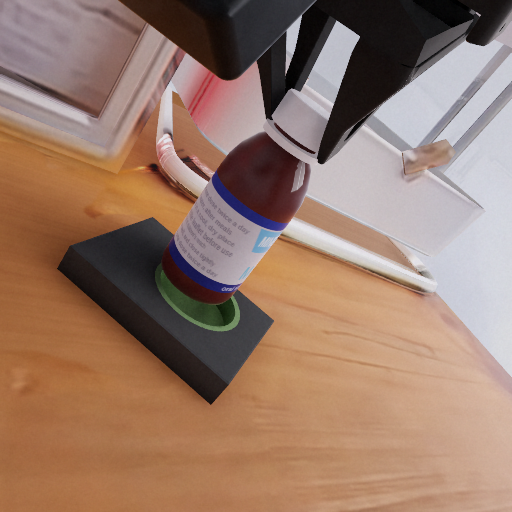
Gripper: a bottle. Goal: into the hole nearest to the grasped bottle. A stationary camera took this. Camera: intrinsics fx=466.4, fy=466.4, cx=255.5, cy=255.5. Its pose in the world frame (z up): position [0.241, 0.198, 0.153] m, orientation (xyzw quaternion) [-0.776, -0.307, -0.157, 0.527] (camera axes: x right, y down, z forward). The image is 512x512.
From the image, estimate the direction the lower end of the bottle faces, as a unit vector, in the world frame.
[0.01, 0.02, -1.00]
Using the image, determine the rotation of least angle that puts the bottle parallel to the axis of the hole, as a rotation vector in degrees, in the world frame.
[-1, 0, 0]
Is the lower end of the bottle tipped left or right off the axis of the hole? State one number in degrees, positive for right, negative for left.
1
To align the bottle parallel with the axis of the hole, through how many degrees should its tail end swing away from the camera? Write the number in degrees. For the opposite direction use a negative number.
1
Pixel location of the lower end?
(194, 278)
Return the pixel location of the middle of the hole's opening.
(199, 293)
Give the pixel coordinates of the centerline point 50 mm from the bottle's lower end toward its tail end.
(243, 210)
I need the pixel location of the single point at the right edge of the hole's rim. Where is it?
(233, 318)
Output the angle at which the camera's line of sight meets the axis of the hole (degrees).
59°
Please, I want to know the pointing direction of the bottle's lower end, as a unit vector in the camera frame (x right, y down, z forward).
[-0.56, 0.72, 0.41]
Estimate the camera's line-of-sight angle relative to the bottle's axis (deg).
59°
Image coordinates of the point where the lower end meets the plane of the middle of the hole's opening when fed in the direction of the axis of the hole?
(189, 285)
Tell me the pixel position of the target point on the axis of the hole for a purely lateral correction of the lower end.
(204, 286)
